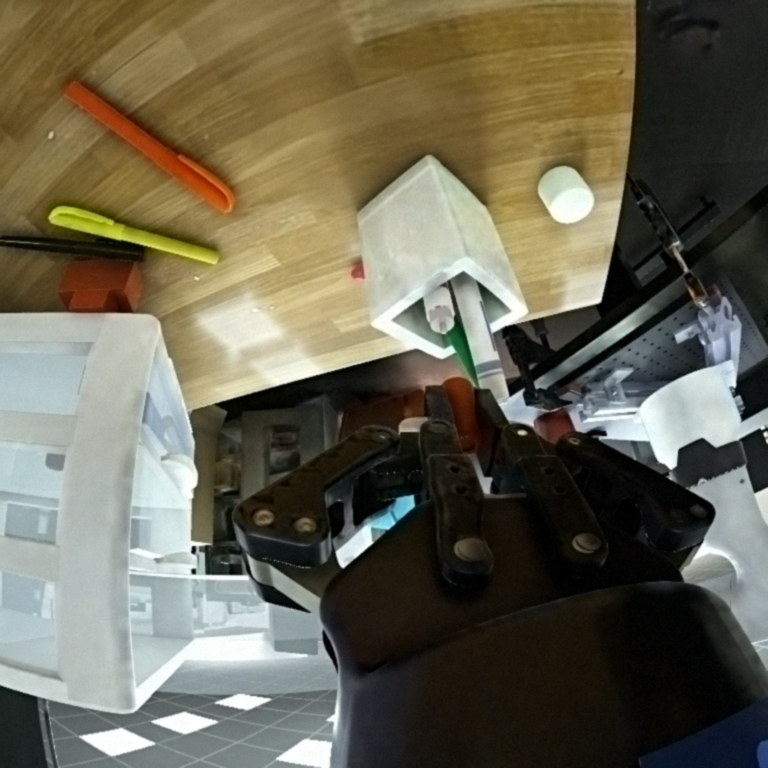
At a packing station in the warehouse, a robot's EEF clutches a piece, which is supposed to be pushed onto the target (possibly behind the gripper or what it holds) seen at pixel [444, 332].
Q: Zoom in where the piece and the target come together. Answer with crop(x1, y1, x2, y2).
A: crop(380, 300, 540, 460)
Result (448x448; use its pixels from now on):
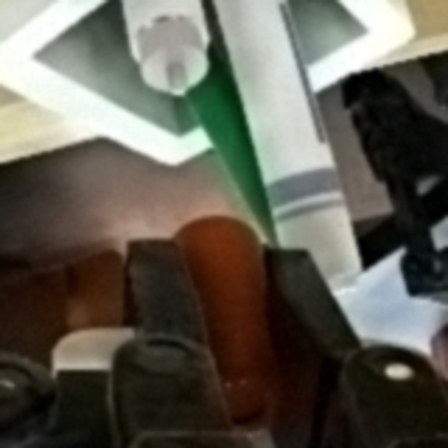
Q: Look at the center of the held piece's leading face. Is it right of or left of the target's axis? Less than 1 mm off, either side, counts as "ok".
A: ok
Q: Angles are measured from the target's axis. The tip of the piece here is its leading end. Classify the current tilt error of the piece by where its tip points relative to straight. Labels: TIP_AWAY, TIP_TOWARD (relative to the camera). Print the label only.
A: TIP_AWAY
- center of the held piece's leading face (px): [213, 254]
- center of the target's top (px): [180, 91]
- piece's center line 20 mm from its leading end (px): [228, 340]
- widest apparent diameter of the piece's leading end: 99 px
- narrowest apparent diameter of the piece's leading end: 76 px
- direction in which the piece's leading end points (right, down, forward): [0.03, -0.62, 0.78]
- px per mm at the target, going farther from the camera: 3.1
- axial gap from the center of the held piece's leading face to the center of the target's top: 32 mm
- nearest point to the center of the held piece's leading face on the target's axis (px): [215, 254]
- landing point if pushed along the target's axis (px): [177, 91]
